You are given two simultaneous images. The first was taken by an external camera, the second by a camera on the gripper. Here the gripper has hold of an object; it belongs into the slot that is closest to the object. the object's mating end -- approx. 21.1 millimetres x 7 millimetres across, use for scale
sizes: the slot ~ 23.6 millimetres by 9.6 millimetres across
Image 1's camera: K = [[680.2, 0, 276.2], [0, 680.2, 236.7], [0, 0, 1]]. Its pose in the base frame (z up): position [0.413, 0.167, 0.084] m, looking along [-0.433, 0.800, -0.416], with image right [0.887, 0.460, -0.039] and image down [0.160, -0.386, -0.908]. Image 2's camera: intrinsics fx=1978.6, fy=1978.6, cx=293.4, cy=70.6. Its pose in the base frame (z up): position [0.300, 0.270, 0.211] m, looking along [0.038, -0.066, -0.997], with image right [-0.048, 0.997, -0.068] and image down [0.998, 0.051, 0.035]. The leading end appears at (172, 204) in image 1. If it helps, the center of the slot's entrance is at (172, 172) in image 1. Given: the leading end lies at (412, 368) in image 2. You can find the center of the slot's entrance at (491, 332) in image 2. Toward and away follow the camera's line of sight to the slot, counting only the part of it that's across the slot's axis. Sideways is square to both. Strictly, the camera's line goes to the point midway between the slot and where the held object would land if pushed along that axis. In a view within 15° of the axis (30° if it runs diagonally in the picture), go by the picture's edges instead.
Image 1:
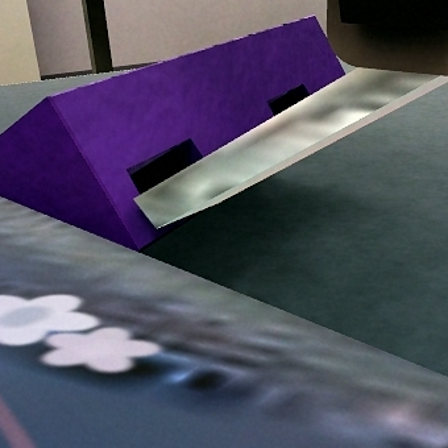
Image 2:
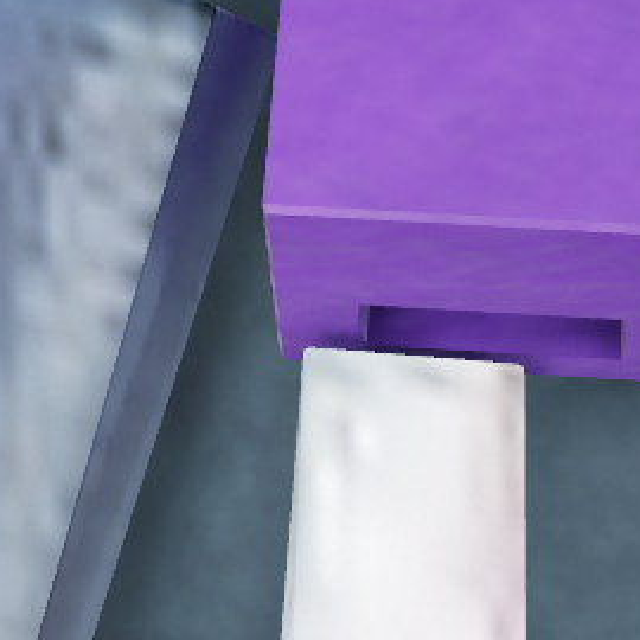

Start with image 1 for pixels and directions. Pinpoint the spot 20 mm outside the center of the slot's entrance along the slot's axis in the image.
(239, 133)
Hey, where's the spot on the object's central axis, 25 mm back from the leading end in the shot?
(262, 153)
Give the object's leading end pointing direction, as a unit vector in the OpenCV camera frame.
[-0.74, 0.34, 0.58]
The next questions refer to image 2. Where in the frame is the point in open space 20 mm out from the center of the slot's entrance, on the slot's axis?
(484, 559)
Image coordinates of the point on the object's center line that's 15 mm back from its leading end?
(406, 532)
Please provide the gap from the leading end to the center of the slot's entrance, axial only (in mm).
2 mm
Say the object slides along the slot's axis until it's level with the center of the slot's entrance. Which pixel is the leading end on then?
(413, 351)
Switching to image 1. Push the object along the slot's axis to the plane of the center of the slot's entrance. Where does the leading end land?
(167, 206)
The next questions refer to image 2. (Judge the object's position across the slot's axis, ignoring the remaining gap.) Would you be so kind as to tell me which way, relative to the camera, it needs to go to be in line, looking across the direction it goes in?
Toward the camera
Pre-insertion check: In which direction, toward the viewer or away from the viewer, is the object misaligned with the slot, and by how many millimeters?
Away from the viewer, 6 mm
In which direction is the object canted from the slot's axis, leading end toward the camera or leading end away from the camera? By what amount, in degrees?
away, 0.5 degrees
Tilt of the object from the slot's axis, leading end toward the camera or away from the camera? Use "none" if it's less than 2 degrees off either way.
none
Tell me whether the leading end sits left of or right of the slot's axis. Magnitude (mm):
left, 7 mm
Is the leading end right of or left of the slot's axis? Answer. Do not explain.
left
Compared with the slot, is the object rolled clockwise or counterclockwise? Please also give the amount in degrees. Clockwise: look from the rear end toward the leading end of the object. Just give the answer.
clockwise, 7.1 degrees
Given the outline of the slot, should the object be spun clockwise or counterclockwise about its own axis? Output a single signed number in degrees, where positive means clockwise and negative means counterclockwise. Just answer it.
-7.1
